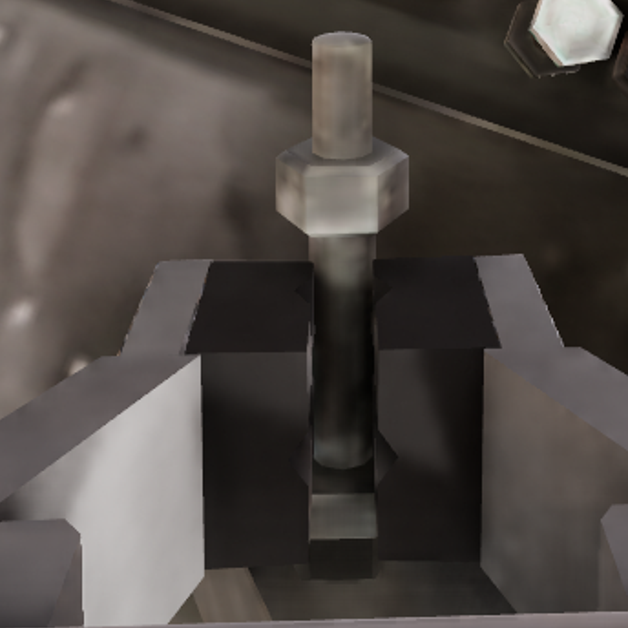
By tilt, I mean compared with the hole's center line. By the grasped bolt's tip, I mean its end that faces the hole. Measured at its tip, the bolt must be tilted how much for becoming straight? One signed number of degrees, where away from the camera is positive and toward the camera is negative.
+11°

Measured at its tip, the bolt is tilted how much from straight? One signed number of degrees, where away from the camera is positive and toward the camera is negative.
-11°
